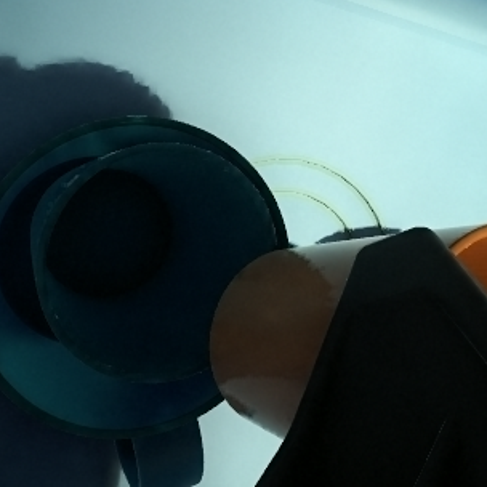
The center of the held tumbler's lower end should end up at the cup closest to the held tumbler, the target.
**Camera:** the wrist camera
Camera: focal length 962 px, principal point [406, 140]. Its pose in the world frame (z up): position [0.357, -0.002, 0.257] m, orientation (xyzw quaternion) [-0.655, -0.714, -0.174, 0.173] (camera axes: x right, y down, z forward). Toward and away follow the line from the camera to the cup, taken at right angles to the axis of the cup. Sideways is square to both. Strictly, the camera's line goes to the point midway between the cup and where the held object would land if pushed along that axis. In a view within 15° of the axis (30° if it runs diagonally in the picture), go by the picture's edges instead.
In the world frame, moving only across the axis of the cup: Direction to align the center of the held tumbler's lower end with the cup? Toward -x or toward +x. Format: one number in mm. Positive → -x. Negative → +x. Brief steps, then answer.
Move toward the bottom of the picture ≈ -1.3 mm, along [0.89, -0.45, 0.00]
Move further from the camera ≈ -23.1 mm, along [0.45, 0.89, 0.00]
x: -1.3 × 0.89 + -23.1 × 0.45 = -11.6 mm
Answer: 11.6
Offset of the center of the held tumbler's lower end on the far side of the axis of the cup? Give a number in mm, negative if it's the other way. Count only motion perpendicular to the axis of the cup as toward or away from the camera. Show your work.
Leading end at [283, 336], cup at [164, 263]
Gap along the axis ≈ 6.4 mm
Pushed straight in, it lands at [270, 329]
Its miss has a component of 124.9 px further from the camera
Scale that way ≈ 5.41 px/mm
Offset = 124.9 / 5.41 = 23.1 mm
Answer: 23.1
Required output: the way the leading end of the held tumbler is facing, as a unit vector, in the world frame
[0.09, -0.23, -0.97]
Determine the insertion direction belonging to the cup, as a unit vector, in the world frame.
[0.00, 0.00, -1.00]
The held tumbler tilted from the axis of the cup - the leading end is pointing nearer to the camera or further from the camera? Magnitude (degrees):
10° nearer
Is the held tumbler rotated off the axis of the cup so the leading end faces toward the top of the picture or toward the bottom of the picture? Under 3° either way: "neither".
down
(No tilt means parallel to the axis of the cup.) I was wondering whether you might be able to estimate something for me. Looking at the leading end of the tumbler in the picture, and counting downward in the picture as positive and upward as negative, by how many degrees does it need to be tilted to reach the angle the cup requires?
-11°
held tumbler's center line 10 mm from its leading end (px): [318, 342]
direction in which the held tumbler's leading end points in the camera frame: [-0.67, 0.05, 0.74]
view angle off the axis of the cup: 16°
